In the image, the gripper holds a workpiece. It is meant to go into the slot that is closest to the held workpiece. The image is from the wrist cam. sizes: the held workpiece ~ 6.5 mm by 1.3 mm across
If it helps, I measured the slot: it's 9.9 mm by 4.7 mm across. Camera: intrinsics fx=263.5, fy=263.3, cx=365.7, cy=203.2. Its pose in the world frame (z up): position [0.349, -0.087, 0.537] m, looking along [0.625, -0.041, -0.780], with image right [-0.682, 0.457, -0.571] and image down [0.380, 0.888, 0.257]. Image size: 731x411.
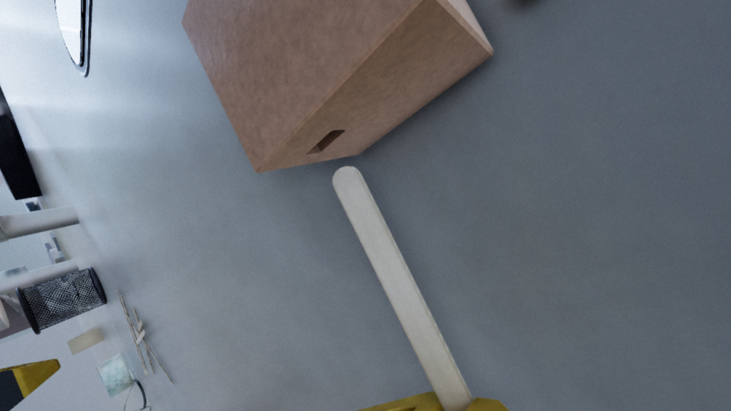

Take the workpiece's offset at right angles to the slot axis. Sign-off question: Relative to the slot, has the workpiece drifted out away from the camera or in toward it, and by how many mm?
In toward the camera, 3.6 mm
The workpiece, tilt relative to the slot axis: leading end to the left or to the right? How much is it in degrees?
1° right
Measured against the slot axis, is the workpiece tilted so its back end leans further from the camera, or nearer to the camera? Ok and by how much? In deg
1° further
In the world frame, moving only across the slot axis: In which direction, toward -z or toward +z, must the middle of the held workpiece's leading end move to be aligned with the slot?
-z
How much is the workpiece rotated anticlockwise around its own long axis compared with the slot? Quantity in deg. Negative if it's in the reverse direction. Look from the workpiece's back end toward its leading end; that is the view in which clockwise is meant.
-16
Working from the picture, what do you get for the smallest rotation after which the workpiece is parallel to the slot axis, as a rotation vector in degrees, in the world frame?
[0, 0, 1]
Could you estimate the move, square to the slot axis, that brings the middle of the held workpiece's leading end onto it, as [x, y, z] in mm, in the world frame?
[2.7, 0.0, -2.4]
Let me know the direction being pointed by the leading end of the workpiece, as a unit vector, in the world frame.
[-0.02, -1.00, 0.01]
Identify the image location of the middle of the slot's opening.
(325, 142)
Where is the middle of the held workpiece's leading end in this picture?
(340, 168)
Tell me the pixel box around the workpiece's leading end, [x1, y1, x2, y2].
[328, 161, 353, 174]
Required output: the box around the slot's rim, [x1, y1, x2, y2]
[304, 129, 346, 155]
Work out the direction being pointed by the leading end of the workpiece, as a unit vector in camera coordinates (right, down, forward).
[-0.45, -0.89, 0.02]
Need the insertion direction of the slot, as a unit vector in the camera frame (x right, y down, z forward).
[-0.46, -0.89, 0.04]
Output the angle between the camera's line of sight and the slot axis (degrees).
72
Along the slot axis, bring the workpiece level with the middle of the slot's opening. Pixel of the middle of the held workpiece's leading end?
(324, 136)
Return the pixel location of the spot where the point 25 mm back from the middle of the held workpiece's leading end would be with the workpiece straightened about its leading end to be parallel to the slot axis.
(397, 279)
